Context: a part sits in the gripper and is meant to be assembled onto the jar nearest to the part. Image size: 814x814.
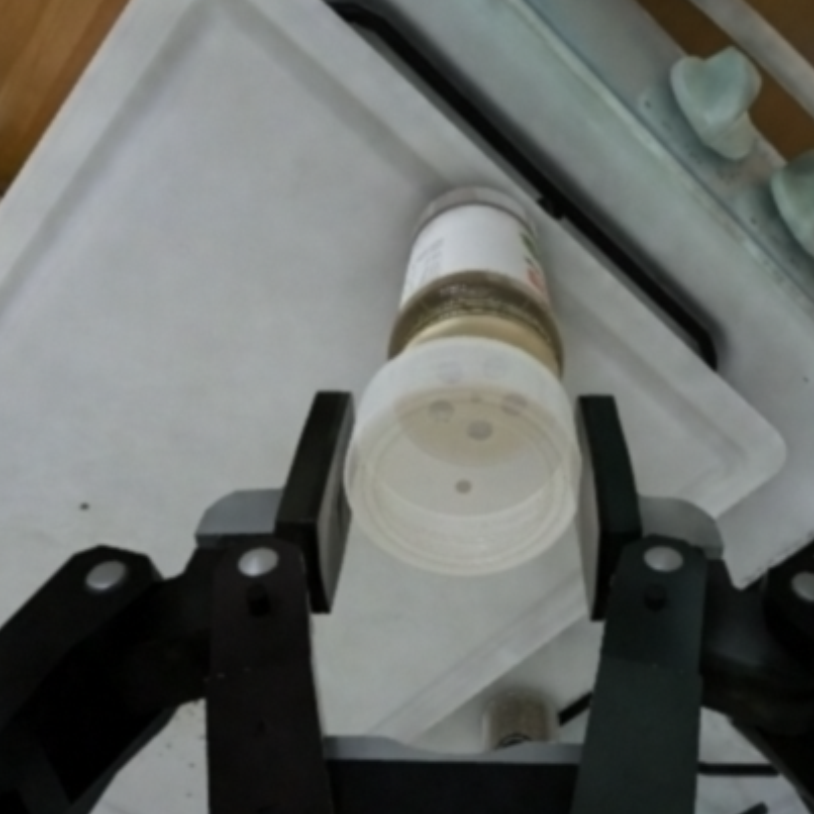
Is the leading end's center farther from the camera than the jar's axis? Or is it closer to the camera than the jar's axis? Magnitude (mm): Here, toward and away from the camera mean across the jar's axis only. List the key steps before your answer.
Leading end at (464, 433), jar at (475, 398)
Gap along the axis ≈ 22.6 mm
Pushed straight on, it lands at (466, 380)
Its miss has a component of 17.5 px closer to the camera
Scale that way ≈ 3.83 px/mm
Offset = 17.5 / 3.83 = 4.6 mm
Answer: 4.6 mm closer

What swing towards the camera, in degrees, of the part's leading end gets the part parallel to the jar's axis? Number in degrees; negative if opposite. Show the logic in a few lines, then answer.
If it were straight, the part would be seen about 32° from end-on
It's seen about 33° from end-on
Its back end leans 33 - 32 = 1° farther from the camera, so its leading end points closer to the camera
Answer: -1
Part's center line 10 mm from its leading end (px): (464, 462)
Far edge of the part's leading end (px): (463, 519)
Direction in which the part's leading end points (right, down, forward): [0.02, -0.47, 0.88]
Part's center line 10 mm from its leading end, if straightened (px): (464, 461)
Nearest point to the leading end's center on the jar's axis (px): (475, 453)
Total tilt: 1°
